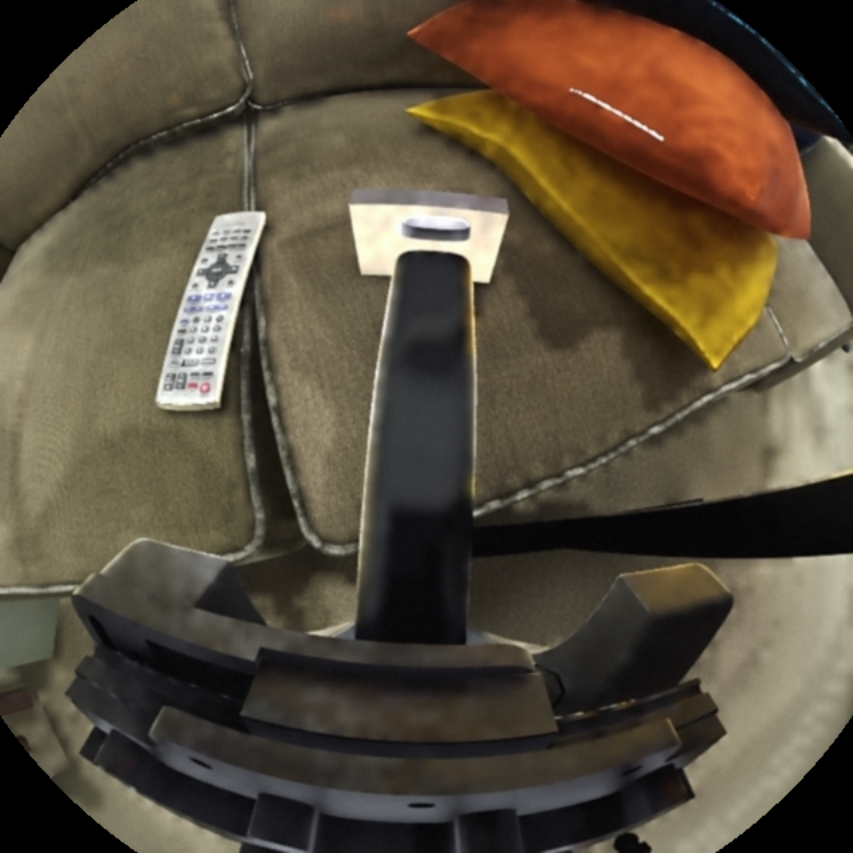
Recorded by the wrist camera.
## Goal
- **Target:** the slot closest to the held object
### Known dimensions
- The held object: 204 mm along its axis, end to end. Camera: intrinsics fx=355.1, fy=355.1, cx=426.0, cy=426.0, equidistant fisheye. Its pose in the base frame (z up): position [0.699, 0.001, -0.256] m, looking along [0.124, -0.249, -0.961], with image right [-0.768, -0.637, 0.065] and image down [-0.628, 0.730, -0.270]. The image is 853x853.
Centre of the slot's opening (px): [435, 229]
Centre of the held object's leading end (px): [433, 258]
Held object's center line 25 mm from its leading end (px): [431, 294]
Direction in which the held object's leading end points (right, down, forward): [0.06, -0.97, 0.25]
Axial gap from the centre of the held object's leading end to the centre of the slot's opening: 33.7 mm
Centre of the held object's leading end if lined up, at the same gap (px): [433, 267]
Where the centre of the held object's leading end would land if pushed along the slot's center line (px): [436, 220]
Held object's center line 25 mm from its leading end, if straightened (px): [431, 293]

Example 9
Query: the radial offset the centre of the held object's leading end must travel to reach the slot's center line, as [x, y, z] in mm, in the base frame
[-0.2, -0.2, -7.4]

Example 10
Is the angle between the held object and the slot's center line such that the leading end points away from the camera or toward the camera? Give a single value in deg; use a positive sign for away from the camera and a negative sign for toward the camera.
-1

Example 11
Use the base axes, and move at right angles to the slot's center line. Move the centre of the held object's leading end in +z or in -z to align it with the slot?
-z

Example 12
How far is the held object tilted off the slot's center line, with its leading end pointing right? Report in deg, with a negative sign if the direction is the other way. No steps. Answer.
0

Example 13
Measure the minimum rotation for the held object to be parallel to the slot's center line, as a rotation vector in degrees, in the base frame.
[1, 1, 0]

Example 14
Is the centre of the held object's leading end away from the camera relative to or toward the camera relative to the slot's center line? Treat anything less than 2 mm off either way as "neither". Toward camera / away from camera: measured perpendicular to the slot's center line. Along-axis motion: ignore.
Toward
